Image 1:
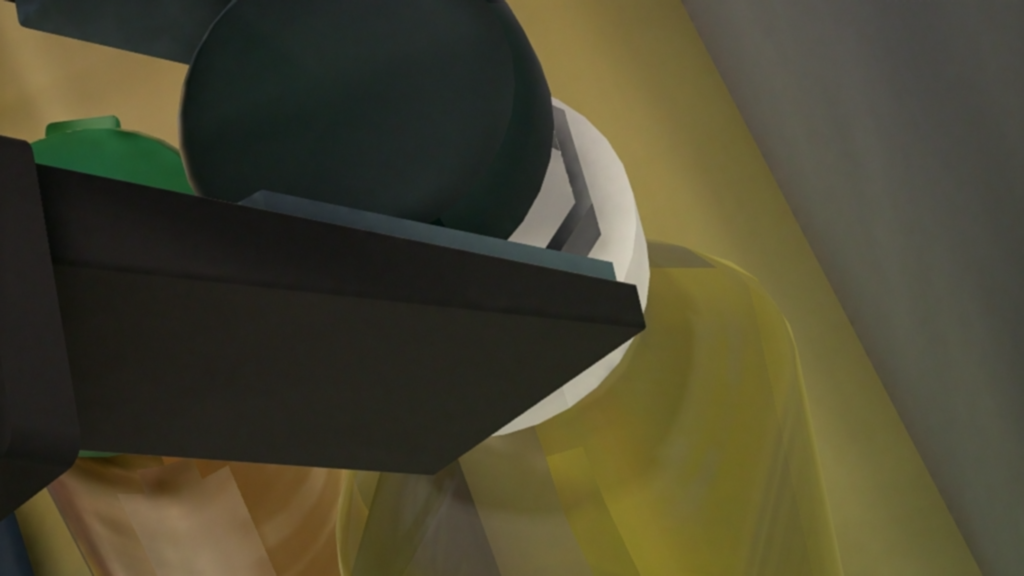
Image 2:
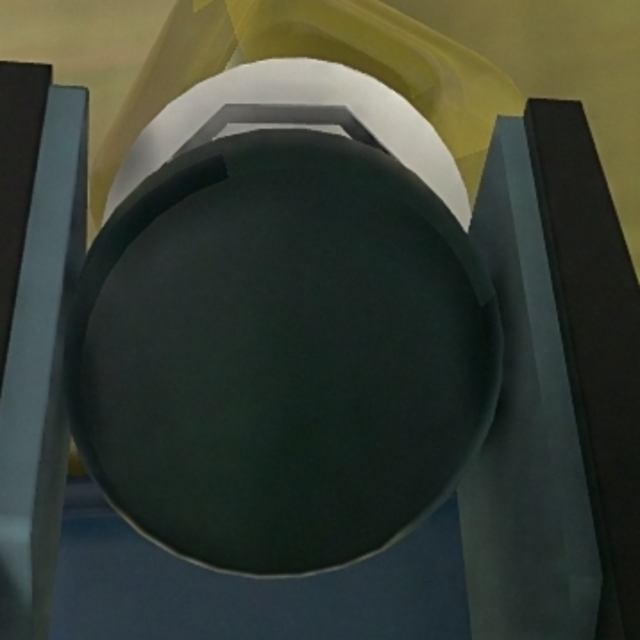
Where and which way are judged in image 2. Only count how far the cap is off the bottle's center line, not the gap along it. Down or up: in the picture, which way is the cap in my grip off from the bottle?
down
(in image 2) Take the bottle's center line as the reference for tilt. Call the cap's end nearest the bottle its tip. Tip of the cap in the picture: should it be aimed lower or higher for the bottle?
lower
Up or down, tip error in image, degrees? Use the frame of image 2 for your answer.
Up 4°
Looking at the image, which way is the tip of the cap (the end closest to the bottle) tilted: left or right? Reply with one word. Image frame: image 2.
left
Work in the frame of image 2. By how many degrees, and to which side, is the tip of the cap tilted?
5° to the left
